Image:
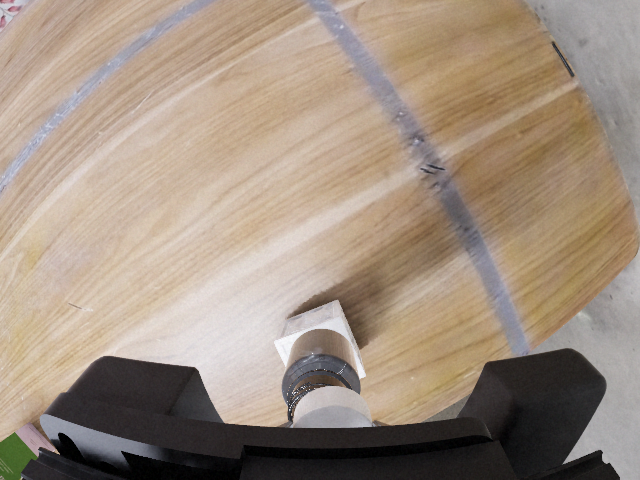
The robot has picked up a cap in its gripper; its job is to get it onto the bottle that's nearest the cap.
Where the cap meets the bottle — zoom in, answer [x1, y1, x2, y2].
[260, 320, 410, 470]
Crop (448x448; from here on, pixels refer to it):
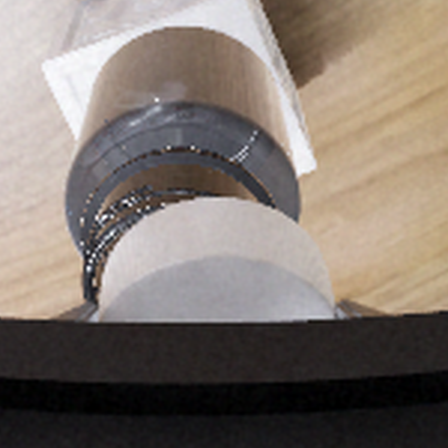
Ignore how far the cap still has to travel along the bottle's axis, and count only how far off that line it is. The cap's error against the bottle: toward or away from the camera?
Toward
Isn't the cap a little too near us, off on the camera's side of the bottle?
Yes
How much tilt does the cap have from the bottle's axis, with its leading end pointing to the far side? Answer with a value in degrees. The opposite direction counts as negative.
1
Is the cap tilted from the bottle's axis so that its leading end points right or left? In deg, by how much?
0 deg
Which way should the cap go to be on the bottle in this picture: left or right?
left
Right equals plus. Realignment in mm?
-6.0 mm
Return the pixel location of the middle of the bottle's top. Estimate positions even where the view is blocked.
(179, 289)
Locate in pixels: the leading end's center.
(215, 293)
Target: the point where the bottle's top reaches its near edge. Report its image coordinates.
(178, 206)
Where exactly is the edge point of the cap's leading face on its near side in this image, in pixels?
(216, 196)
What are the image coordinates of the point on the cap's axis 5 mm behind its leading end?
(216, 309)
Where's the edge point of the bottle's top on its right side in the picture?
(279, 288)
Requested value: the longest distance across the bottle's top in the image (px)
197 px
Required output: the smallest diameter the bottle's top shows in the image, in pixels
157 px
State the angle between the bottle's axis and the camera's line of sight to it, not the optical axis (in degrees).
34 deg
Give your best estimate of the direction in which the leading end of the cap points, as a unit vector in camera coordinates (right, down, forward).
[0.01, -0.04, 1.00]
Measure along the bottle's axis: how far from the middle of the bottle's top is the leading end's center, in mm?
4.2 mm
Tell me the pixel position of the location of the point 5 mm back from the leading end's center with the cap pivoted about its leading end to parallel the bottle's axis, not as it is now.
(216, 310)
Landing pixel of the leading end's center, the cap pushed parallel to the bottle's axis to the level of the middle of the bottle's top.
(215, 279)
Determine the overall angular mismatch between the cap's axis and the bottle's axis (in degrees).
1 deg
